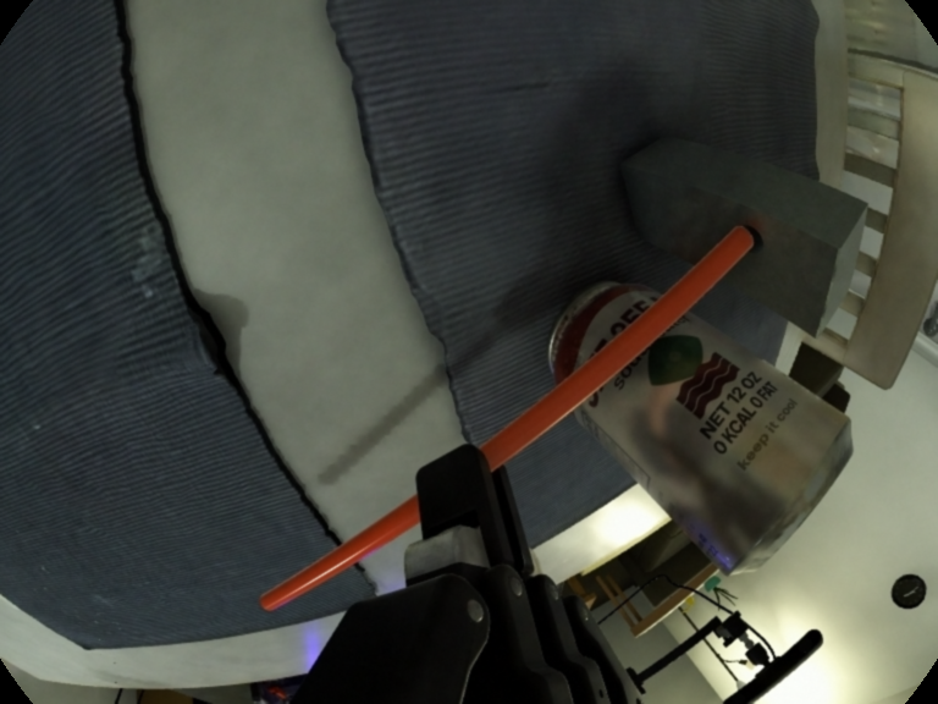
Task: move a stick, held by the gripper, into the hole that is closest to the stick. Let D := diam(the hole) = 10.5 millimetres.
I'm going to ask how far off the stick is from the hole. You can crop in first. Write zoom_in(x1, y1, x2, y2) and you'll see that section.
zoom_in(660, 170, 790, 300)
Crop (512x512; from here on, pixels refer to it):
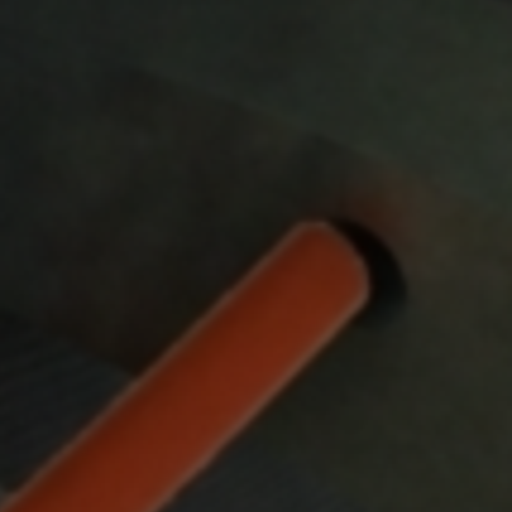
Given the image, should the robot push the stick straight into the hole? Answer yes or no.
No. Tilt the stick's rear end 9° toward the viewer, pivoting on its leading end. Shift the stick 2.1 mm toward the bottom of the picture. Then slide it straight in.
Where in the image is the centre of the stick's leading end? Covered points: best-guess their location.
[331, 263]
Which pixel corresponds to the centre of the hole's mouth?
[355, 275]
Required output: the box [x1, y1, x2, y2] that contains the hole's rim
[305, 217, 407, 331]
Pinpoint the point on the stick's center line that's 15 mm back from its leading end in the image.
[225, 370]
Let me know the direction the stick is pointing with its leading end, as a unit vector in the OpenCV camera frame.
[0.76, -0.63, -0.13]
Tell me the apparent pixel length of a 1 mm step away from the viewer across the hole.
7.9
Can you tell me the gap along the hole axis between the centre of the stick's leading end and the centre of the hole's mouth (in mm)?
1.9 mm
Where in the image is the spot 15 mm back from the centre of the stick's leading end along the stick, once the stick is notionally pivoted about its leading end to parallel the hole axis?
[234, 356]
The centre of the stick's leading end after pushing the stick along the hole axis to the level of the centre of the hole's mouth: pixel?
[342, 252]
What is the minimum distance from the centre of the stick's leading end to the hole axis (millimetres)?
2.2 mm
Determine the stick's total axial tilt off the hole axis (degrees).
9°
